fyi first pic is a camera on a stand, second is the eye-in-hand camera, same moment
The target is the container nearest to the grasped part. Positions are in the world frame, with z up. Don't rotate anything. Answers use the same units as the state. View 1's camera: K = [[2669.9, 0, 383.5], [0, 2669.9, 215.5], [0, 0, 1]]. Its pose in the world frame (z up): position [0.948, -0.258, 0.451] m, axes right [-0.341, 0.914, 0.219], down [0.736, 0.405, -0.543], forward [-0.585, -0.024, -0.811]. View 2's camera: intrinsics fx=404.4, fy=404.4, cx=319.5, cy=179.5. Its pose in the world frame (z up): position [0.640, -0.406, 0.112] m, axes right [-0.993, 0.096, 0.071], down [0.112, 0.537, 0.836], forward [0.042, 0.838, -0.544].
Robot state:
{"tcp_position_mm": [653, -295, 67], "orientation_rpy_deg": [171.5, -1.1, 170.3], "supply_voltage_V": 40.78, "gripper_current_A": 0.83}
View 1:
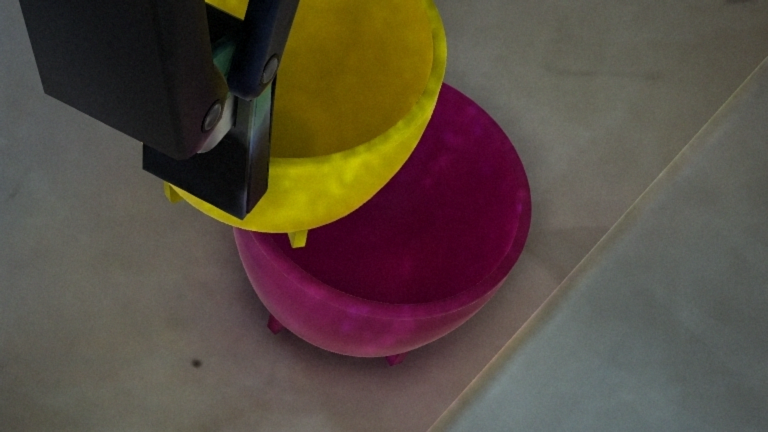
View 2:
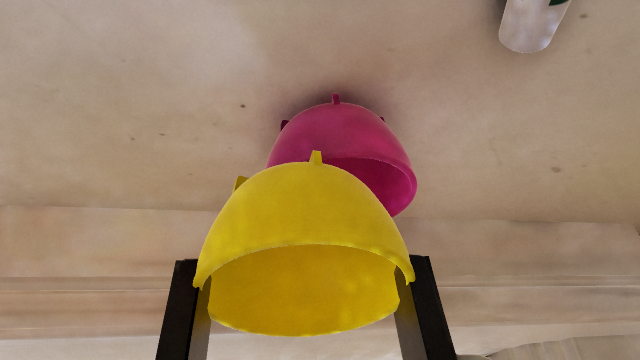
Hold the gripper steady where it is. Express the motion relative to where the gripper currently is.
[0, 0, 0]

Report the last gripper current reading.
0.83 A
